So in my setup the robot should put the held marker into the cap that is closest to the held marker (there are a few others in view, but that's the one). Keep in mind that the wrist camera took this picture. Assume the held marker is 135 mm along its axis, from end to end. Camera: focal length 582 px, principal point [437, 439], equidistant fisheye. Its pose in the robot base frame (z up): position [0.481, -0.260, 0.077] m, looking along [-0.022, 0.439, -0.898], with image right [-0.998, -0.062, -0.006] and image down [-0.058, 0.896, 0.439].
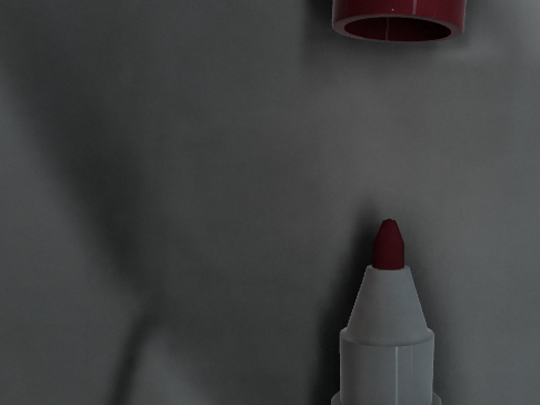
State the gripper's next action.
It's lined up and straight, so guide it straight in.
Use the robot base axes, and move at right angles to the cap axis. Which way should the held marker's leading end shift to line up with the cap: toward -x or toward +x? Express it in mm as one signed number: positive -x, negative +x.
-0.2
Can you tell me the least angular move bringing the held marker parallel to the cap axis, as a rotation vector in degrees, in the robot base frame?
[0, 0, -1]
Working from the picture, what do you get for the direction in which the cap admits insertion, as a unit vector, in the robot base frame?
[0.00, -1.00, 0.00]
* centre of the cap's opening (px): [397, 29]
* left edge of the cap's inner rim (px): [343, 28]
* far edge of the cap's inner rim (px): [396, 41]
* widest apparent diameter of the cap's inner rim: 107 px
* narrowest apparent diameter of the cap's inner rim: 24 px
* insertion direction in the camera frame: [0.06, -0.90, -0.44]
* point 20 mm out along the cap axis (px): [387, 194]
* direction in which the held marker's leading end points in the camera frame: [0.04, -0.90, -0.44]
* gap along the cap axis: 23.0 mm
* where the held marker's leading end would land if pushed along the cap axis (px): [400, 33]
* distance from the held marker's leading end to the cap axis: 1.8 mm
